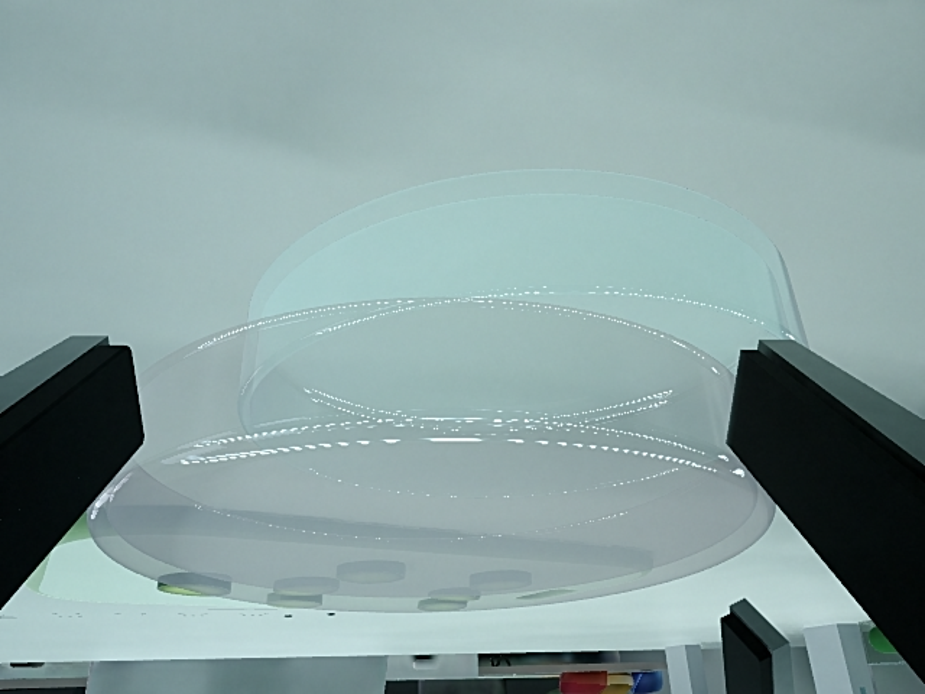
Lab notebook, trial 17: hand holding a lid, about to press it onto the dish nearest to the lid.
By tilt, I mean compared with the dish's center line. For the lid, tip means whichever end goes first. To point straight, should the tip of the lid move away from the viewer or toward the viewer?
toward
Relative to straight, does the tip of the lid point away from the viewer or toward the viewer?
away
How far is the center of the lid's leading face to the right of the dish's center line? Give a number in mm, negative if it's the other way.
-15.1
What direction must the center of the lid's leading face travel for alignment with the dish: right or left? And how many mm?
15.1 mm right
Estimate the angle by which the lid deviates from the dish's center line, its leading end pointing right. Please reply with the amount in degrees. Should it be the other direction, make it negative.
0.1
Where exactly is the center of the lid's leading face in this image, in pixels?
(437, 461)
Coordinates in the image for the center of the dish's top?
(520, 429)
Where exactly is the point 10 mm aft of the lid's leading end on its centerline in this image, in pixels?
(437, 517)
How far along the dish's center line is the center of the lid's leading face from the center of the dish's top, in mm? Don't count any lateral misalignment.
5.4 mm
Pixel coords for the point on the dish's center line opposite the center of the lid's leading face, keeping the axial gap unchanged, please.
(522, 458)
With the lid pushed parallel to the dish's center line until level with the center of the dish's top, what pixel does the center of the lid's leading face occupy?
(436, 432)
